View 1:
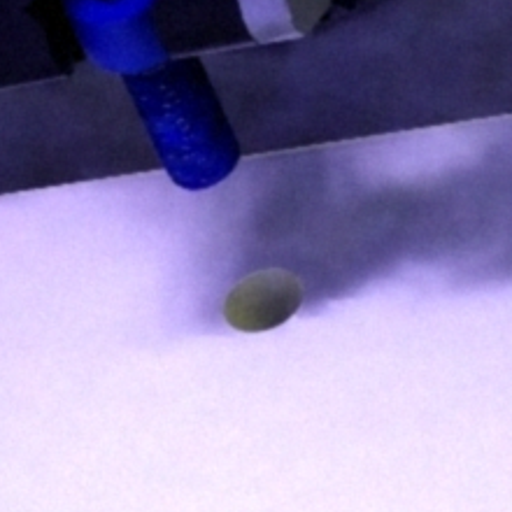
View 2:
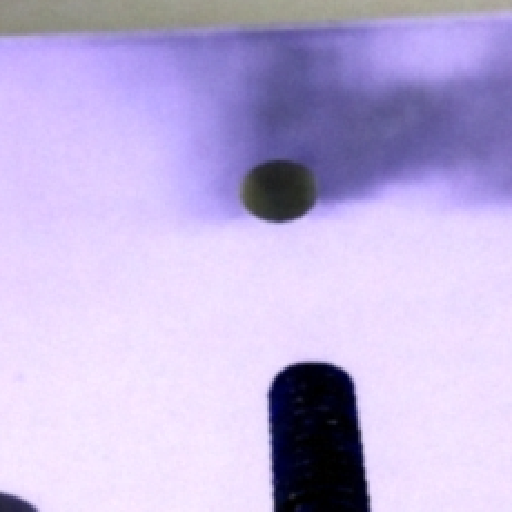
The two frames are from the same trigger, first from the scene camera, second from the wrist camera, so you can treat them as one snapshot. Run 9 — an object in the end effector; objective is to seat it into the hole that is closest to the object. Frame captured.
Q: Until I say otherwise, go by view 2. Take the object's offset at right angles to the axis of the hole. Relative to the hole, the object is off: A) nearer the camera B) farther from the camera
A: B
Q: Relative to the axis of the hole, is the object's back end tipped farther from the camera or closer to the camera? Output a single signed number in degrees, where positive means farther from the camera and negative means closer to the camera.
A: 0.2
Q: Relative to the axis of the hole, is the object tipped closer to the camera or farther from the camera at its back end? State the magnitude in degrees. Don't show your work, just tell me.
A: 0.2 deg farther
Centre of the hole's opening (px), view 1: [263, 299]
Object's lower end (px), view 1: [204, 161]
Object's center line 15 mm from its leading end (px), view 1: [157, 65]
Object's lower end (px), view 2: [311, 387]
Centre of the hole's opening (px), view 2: [279, 192]
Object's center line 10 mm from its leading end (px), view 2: [318, 482]
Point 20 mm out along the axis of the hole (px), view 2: [288, 327]
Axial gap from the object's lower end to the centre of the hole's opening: 25 mm
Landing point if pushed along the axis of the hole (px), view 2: [295, 210]
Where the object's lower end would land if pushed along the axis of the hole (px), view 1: [276, 316]
